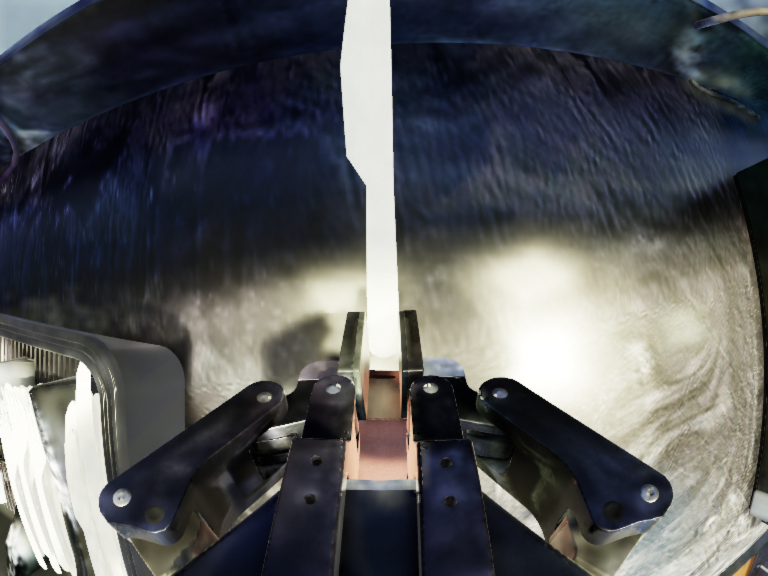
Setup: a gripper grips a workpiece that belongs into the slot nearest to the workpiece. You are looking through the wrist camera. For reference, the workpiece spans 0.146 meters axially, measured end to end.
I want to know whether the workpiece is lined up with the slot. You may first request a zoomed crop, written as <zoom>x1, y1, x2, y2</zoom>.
<zoom>280, 270, 460, 450</zoom>
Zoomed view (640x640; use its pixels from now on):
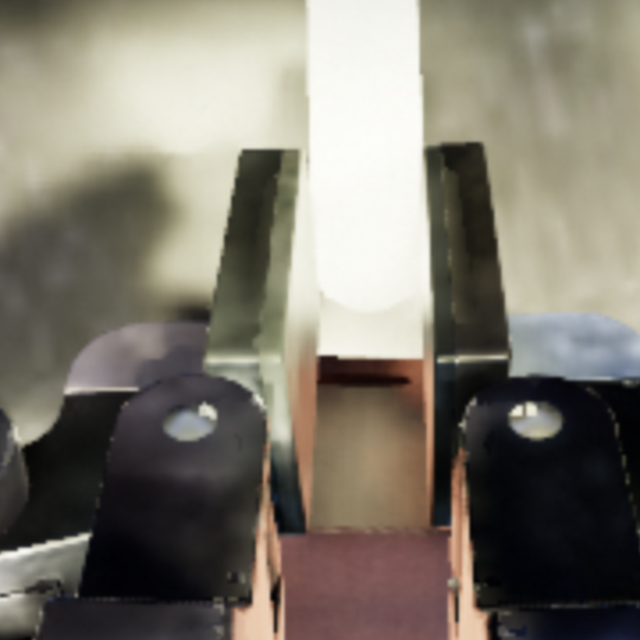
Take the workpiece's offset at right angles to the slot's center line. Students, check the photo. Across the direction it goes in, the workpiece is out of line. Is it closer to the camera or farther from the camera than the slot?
Farther
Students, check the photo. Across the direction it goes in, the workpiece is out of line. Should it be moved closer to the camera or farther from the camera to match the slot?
Closer
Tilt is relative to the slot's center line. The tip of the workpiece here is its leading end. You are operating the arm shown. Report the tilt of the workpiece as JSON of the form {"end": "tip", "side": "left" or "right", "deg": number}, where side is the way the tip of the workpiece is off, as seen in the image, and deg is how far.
{"end": "tip", "side": "right", "deg": 6}
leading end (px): [372, 308]
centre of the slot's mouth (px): [354, 380]
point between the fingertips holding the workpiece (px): [365, 220]
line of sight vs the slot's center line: 50°
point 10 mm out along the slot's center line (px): [358, 311]
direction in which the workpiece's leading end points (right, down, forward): [0.05, 0.90, 0.43]
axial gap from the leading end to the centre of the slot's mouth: 7.5 mm
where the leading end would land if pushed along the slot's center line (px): [368, 358]
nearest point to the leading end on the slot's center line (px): [357, 329]
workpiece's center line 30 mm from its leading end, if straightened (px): [389, 72]
